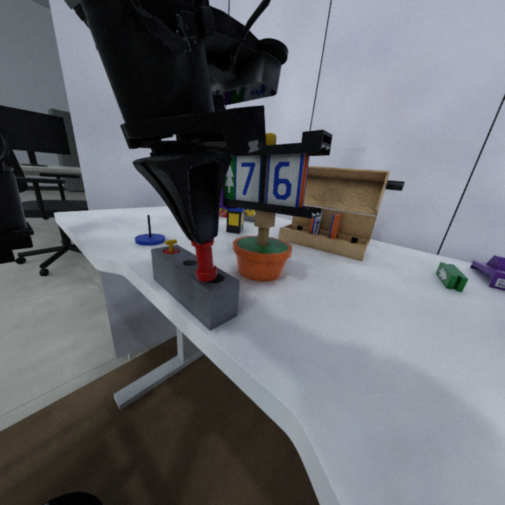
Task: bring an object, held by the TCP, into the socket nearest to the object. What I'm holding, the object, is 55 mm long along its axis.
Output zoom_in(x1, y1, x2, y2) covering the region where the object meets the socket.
zoom_in(180, 210, 280, 310)
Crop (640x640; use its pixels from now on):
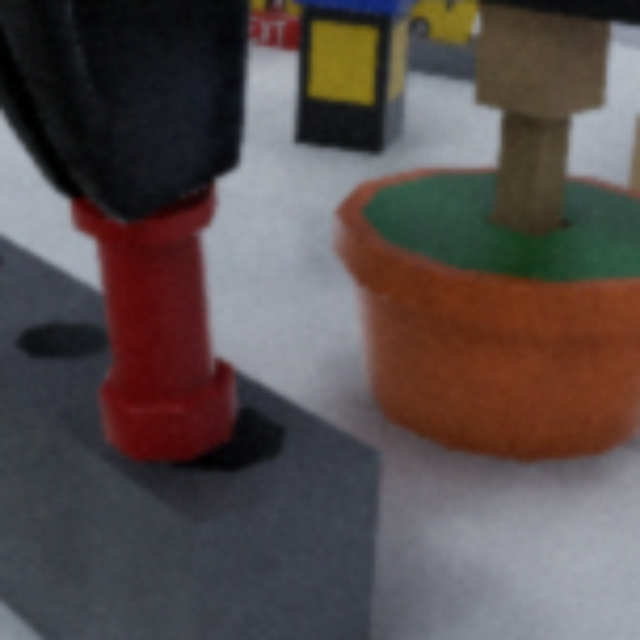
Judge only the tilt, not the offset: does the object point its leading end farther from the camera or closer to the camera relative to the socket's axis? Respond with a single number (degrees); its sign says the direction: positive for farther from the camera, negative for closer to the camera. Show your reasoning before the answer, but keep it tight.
Leading end at [173, 430]
30 mm back along its center line: [151, 255]
If it were straight, that would be at [175, 247]
The difference has a component of 6.3 px closer to the camera
At about 2.39 px/mm, that's 6.3 / 2.39 = 2.6 mm
Its back end leans asin(2.6 / 30) = 5° that way, so its leading end points farther from the camera
Answer: 5
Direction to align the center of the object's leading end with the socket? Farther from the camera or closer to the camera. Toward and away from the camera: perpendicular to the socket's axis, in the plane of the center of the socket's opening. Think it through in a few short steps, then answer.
Leading end at [173, 430], socket at [216, 436]
Gap along the axis ≈ 3.4 mm
Pushed straight in, it lands at [173, 449]
Its miss has a component of 12.5 px closer to the camera
Scale that way ≈ 3.03 px/mm
Offset = 12.5 / 3.03 = 4.1 mm
Answer: farther
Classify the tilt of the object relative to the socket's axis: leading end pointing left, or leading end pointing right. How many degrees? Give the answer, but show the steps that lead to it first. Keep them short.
Leading end at [173, 430]
30 mm back along its center line: [151, 255]
If it were straight, that would be at [175, 247]
The difference has a component of 22.9 px left
At about 7.03 px/mm, that's 22.9 / 7.03 = 3.3 mm
Its back end leans asin(3.3 / 30) = 6° that way, so its leading end points right
Answer: right, 6°
